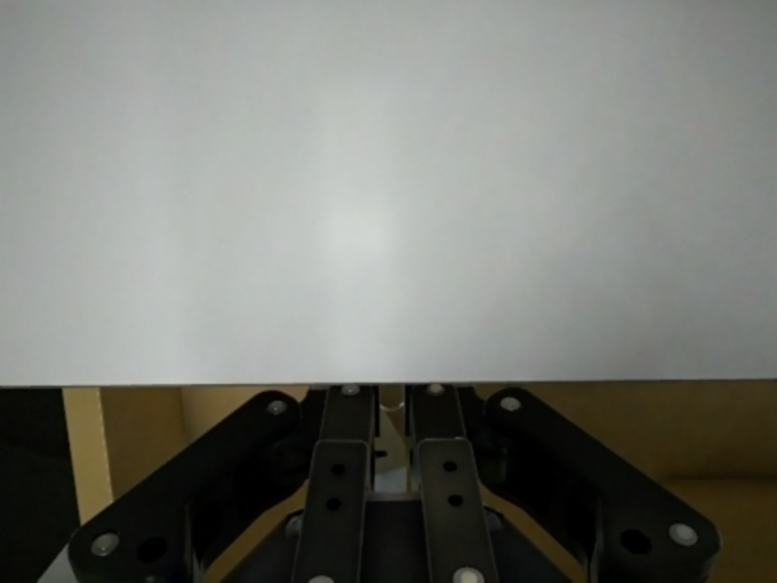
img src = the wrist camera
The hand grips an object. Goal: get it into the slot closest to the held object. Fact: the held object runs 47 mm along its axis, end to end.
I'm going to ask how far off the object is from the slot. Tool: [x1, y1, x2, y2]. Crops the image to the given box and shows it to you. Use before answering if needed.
[320, 350, 490, 520]
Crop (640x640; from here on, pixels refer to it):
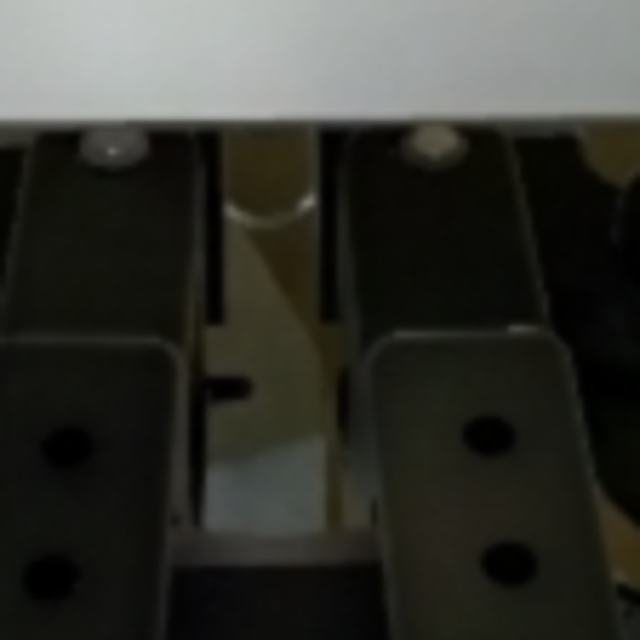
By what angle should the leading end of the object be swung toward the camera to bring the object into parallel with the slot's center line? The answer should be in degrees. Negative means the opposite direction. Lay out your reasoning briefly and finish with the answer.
If it were straight, the object would be seen about 66° from end-on
It's seen about 57° from end-on
Its tail end leans 66 - 57 = 9° toward the camera, so its leading end points away from the camera
Answer: 9
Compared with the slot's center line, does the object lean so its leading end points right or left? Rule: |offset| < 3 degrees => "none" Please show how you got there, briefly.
Leading end at (267, 228)
10 mm back along its center line: (268, 131)
If it were straight, that would be at (268, 124)
The difference has a component of 0.2 px left
At about 11.27 px/mm, that's 0.2 / 11.27 = 0.0 mm
Its tail end leans asin(0.0 / 10) = 0° that way
Answer: none
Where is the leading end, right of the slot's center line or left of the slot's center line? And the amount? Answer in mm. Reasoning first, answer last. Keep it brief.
Leading end at (267, 228), slot at (168, 390)
Gap along the axis ≈ 21.7 mm
Pushed straight in, it lands at (266, 448)
Its miss has a component of 98.0 px right
Scale that way ≈ 10.61 px/mm
Offset = 98.0 / 10.61 = 9.2 mm
Answer: right, 9.2 mm
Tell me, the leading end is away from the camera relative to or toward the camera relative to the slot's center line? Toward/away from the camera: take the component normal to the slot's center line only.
toward
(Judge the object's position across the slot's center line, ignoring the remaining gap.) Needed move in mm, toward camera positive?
-11.2 mm
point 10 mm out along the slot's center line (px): (168, 294)
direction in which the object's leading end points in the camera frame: [0.00, 0.93, 0.38]
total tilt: 9 degrees
